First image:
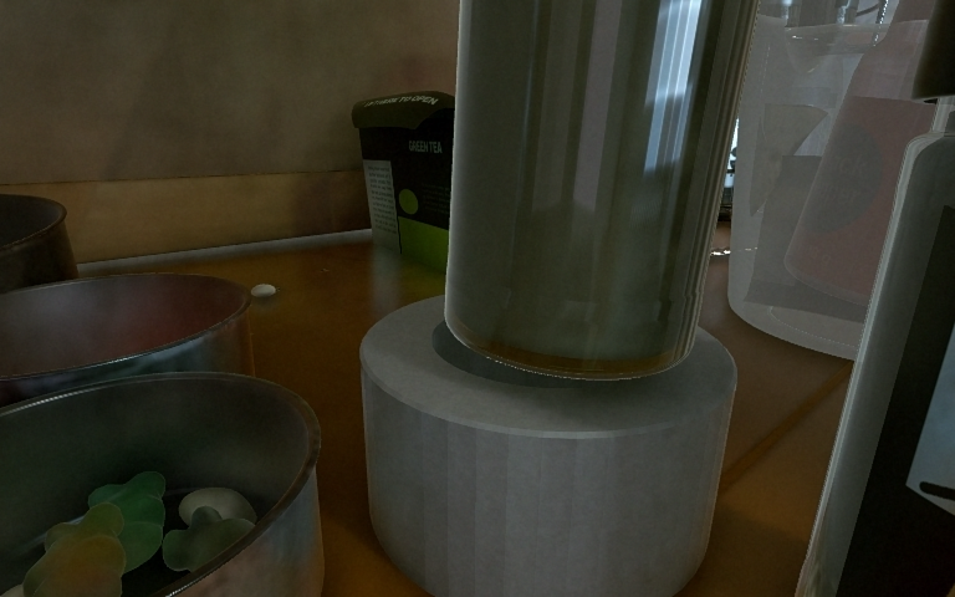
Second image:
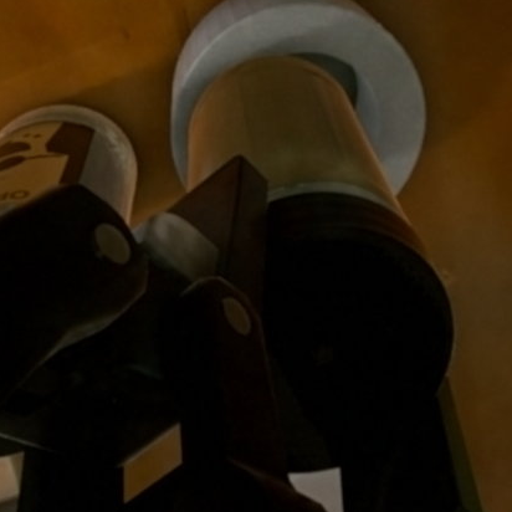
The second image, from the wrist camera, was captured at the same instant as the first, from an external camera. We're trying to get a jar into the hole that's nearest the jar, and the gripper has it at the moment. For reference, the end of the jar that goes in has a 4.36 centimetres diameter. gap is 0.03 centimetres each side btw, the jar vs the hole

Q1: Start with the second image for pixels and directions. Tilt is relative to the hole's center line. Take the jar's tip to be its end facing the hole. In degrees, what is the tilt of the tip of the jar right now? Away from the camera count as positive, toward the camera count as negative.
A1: -2°

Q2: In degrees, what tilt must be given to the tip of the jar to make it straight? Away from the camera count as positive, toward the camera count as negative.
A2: +2°

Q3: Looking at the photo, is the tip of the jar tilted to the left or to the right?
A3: To the right.

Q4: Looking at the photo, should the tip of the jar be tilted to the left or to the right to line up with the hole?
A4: To the left.

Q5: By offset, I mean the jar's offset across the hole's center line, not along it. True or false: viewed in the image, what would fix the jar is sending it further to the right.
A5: True

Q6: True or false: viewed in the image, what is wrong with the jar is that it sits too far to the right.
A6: False

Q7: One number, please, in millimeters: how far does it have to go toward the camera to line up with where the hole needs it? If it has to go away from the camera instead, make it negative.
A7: -5.0 mm

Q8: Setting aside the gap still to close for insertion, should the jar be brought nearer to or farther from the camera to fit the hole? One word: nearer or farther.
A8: farther

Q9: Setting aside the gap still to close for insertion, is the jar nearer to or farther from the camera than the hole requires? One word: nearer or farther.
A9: nearer
